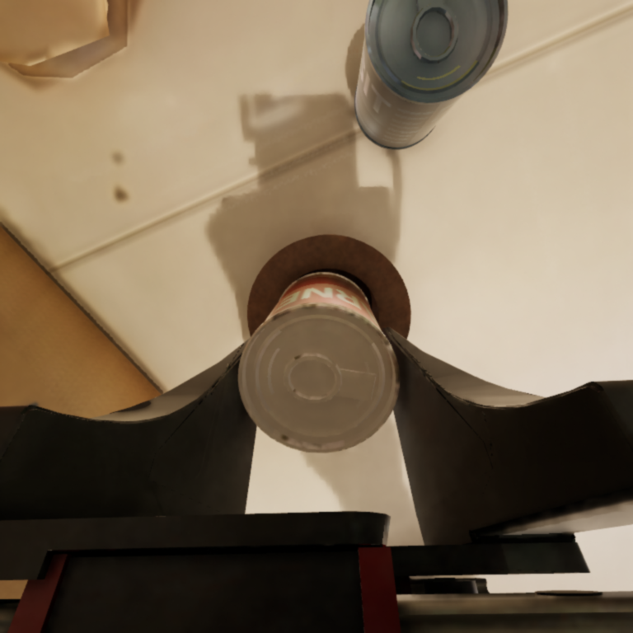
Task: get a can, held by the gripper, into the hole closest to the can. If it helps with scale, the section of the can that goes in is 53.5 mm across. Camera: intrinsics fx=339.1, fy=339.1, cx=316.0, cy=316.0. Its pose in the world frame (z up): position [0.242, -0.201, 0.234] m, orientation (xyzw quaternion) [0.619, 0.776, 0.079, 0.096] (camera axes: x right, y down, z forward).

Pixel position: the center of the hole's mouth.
(328, 319)

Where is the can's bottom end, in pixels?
(323, 319)

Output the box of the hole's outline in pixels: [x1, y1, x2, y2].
[277, 268, 378, 366]

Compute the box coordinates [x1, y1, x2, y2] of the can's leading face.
[275, 272, 371, 364]

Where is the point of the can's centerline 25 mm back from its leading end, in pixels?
(322, 333)

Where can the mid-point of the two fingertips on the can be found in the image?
(320, 328)

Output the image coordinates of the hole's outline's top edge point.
(328, 268)

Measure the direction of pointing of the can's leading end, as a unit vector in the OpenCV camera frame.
[0.04, -0.25, 0.97]

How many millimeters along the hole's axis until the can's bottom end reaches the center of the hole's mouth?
Unclear from nearly end-on: probably 0 to 13 mm. A side view would help.

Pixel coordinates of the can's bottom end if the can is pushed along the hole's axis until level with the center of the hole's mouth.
(323, 318)

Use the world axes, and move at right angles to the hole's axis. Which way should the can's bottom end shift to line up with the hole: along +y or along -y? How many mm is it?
3 mm +y

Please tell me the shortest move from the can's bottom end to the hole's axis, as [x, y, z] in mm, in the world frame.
[-0.4, 2.5, 0.0]

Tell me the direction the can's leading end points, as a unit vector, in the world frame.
[0.00, -0.01, -1.00]

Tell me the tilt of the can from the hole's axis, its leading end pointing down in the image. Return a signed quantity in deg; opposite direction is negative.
0
